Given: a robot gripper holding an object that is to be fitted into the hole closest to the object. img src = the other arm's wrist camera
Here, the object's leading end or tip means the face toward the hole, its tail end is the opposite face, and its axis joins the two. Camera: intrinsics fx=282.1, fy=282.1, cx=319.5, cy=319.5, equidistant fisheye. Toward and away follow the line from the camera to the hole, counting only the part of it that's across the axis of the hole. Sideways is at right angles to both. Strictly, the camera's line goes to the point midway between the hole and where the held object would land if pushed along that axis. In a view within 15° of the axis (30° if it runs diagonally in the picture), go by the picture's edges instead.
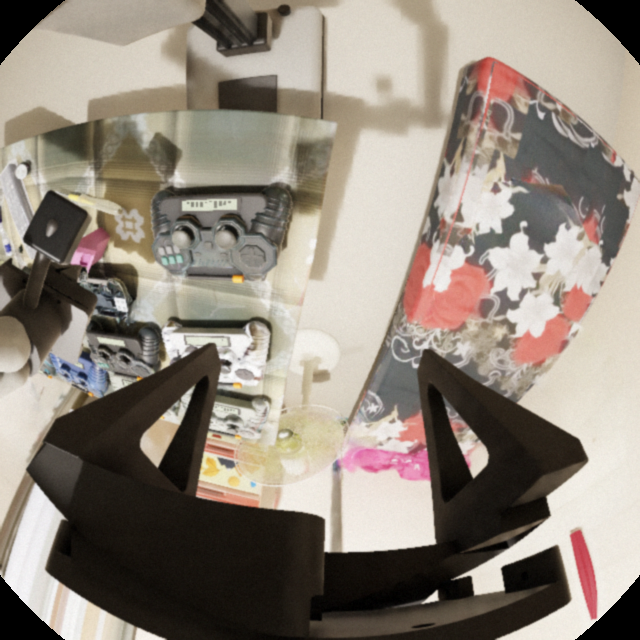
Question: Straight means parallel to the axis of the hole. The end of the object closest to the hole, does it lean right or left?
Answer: It leans right.
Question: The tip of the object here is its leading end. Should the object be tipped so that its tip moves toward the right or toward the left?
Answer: Its tip should move toward the left.
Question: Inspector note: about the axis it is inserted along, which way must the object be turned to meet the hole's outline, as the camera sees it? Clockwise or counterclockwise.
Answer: clockwise
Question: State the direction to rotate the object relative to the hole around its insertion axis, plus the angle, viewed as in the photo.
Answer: clockwise, 21.3°
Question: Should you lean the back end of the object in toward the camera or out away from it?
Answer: away
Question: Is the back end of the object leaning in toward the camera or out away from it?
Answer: toward
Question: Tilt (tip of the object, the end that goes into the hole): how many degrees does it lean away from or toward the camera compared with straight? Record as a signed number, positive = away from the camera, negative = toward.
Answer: 24.2°
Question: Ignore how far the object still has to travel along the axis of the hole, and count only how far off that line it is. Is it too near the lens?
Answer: Yes
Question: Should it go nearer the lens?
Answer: No
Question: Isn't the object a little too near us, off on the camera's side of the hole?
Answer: Yes
